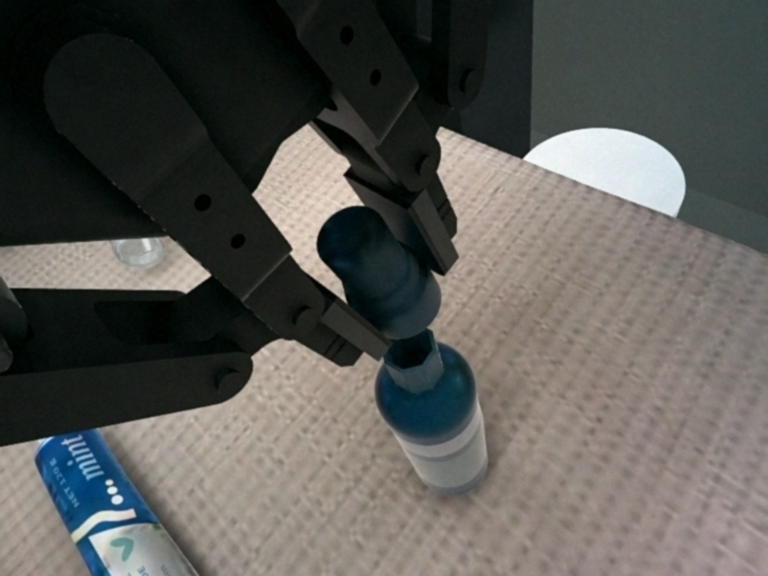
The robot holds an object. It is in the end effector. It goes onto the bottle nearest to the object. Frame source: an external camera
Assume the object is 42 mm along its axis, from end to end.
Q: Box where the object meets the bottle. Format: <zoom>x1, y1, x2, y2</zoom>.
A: <zoom>310, 130, 570, 390</zoom>
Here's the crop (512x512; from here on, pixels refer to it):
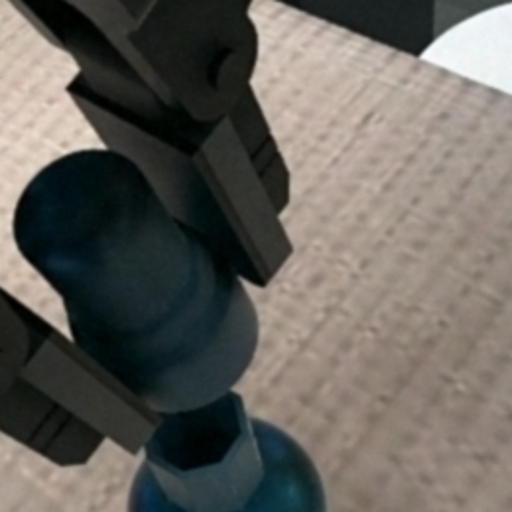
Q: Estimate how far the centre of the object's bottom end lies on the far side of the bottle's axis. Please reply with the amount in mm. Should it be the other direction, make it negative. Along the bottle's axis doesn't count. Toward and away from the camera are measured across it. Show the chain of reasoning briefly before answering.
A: Leading end at (182, 340), bottle at (194, 426)
Gap along the axis ≈ 17.7 mm
Pushed straight on, it lands at (202, 395)
Its miss has a component of 26.5 px away from the camera
Scale that way ≈ 5.2 px/mm
Offset = 26.5 / 5.2 = 5.1 mm
So: 5.1
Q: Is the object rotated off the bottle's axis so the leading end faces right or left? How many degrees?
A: Right, 11 degrees
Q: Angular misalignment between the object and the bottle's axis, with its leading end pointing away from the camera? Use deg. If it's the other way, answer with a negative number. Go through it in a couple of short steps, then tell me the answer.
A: Leading end at (182, 340)
30 mm back along its center line: (106, 255)
If it were straight, that would be at (139, 219)
The difference has a component of 17.8 px toward the camera
At about 5.85 px/mm, that's 17.8 / 5.85 = 3.0 mm
Its rear end leans asin(3.0 / 30) = 6° that way, so its leading end points away from the camera
So: 6
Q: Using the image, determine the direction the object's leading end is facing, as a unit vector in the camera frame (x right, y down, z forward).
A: [0.36, 0.39, 0.84]
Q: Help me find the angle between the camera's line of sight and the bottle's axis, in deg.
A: 29 degrees
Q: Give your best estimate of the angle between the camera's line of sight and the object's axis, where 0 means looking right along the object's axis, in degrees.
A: 30 degrees
